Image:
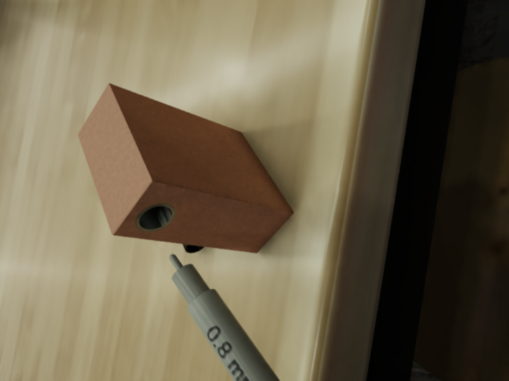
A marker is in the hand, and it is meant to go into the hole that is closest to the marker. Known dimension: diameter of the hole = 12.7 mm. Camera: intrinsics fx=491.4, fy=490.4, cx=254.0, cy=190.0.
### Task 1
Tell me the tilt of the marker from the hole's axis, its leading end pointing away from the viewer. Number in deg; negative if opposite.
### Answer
-7

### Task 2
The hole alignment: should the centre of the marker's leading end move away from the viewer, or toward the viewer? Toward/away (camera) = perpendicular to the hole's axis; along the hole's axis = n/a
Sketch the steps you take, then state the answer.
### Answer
Leading end at x=170, y=254, hole at x=155, y=217
Gap along the axis ≈ 16.2 mm
Pushed straight in, it lands at x=156, y=221
Its miss has a component of 3.9 px away from the viewer
Scale that way ≈ 1.63 px/mm
Offset = 3.9 / 1.63 = 2.4 mm
So: toward

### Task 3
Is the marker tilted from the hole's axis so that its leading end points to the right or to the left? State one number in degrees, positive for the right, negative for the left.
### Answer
-10
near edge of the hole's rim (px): x=151, y=208
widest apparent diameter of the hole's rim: 35 px
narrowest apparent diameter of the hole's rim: 21 px
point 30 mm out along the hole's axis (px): x=183, y=282
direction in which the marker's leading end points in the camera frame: [-0.58, -0.69, 0.44]
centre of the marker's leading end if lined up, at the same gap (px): x=169, y=251
